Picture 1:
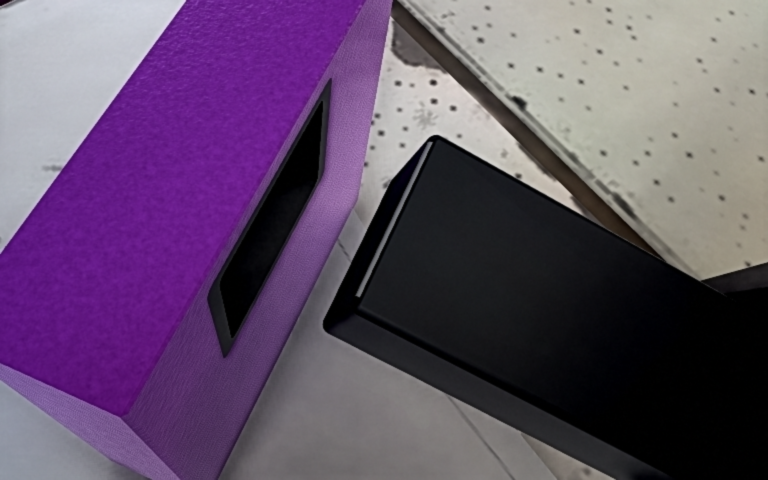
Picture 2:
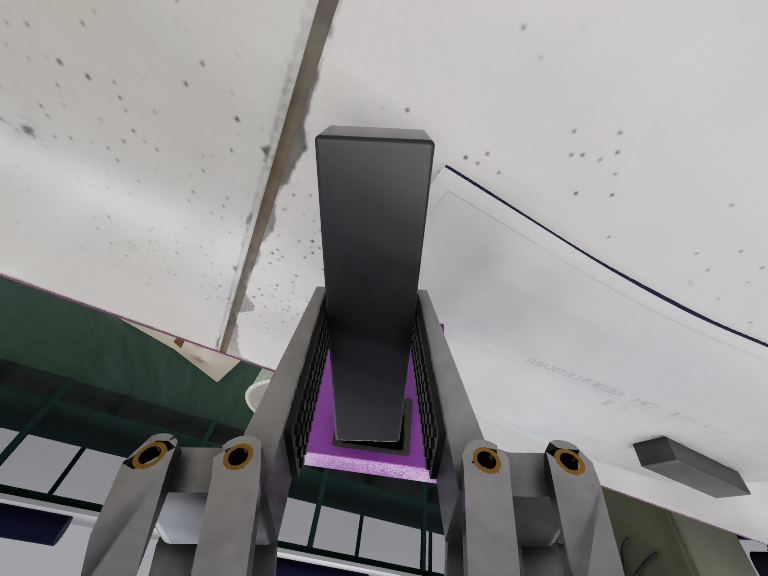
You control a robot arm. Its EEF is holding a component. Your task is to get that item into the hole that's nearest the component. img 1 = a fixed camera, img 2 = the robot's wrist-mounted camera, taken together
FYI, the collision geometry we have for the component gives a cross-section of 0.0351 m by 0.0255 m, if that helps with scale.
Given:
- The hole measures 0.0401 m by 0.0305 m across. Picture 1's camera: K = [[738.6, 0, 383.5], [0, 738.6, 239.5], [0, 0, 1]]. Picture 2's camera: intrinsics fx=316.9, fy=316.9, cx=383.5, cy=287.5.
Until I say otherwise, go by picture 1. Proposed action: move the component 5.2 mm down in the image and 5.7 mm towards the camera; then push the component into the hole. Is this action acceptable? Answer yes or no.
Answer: No. That move goes the wrong way. Swing the component's rear end 4.8° up in the image and 11.6° towards the camera, pivoting on its leading end. Twist it 5.9° clockwise, as seen from its rear end. Shift the component 5.2 mm down in the image and 5.7 mm away from the camera. Then push it straight in.
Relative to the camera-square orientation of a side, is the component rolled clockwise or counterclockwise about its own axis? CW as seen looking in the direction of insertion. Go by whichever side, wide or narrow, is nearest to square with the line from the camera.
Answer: Clockwise
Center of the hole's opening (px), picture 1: x=276, y=223
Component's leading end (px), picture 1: x=373, y=233
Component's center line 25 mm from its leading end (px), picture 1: x=492, y=297
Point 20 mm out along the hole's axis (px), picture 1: x=373, y=264
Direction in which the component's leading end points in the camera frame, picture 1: [-0.87, -0.47, -0.13]
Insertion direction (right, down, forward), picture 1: [-0.92, -0.39, 0.07]
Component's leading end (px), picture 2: x=368, y=420
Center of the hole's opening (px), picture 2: x=374, y=421
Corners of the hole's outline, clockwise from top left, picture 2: x=347, y=394, x=407, y=402, x=403, y=450, x=338, y=441
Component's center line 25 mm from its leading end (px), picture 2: x=369, y=392
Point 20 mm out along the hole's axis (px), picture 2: x=374, y=407
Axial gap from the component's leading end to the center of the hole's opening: 18.2 mm
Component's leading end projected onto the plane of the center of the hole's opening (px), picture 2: x=368, y=432
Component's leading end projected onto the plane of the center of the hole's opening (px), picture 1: x=281, y=194
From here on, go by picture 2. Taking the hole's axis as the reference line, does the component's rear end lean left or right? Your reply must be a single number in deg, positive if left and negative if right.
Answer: -1.4
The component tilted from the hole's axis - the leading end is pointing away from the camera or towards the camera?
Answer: Towards
